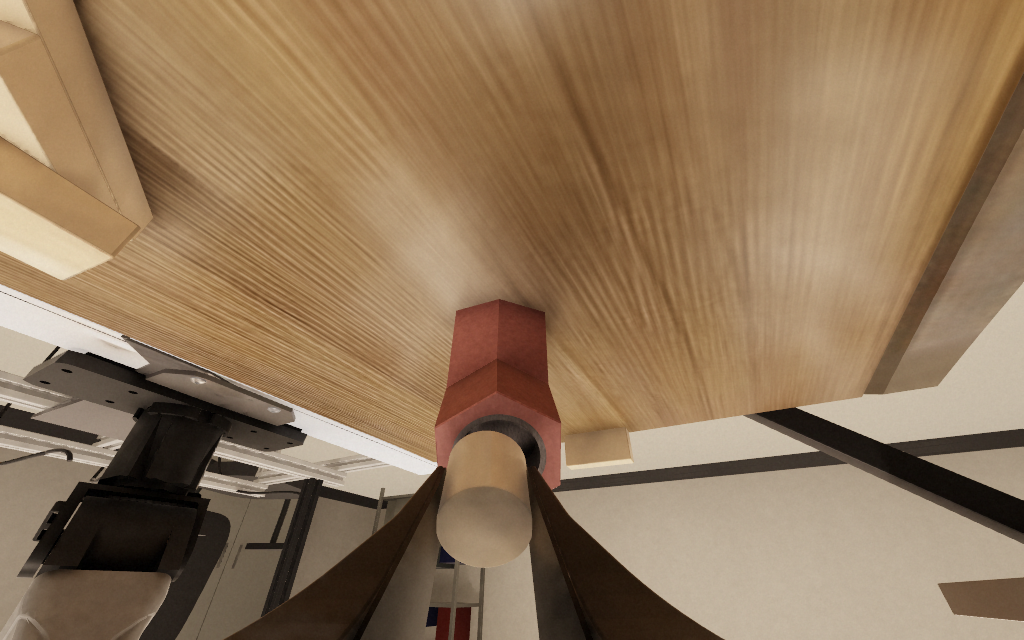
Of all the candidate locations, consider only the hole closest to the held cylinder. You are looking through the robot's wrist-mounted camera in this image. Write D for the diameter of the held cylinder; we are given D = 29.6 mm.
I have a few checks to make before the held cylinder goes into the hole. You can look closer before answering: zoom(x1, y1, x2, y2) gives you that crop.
zoom(380, 350, 560, 530)
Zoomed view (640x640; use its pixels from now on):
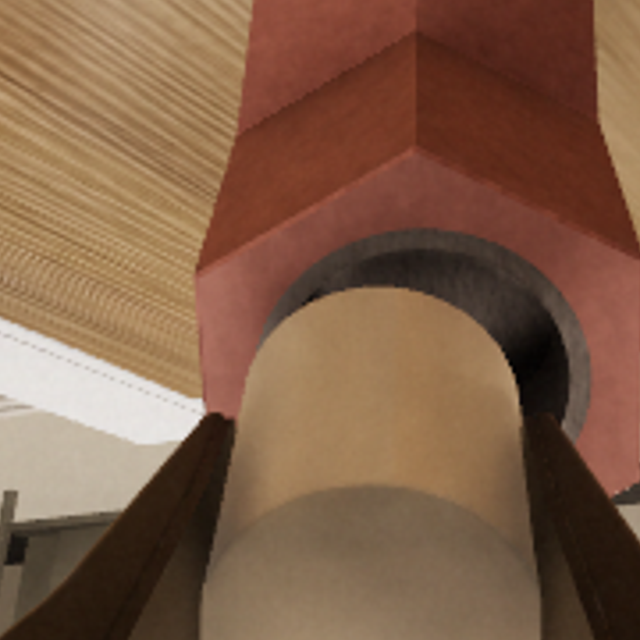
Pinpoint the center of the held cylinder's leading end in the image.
(382, 408)
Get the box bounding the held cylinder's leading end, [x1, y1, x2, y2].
[244, 285, 518, 526]
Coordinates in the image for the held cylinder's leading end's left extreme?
(241, 409)
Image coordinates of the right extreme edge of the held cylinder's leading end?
(521, 408)
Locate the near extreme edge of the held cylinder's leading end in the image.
(382, 283)
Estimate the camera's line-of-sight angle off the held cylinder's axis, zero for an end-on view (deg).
35 degrees
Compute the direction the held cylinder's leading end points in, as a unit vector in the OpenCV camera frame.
[-0.03, -0.25, 0.97]
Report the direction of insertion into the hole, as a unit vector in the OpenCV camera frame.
[-0.04, -0.24, 0.97]
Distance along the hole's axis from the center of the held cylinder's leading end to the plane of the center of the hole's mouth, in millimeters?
7.2 mm
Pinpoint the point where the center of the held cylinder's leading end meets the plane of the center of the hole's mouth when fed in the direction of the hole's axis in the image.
(383, 369)
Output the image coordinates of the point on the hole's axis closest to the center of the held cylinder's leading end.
(424, 424)
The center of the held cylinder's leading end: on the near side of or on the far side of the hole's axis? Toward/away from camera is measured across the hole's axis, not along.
Near side
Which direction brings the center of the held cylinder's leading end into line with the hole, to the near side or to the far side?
Far side
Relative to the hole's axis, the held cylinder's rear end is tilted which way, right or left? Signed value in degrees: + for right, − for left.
-1
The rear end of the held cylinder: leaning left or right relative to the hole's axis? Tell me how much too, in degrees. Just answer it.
Left, 1 degree
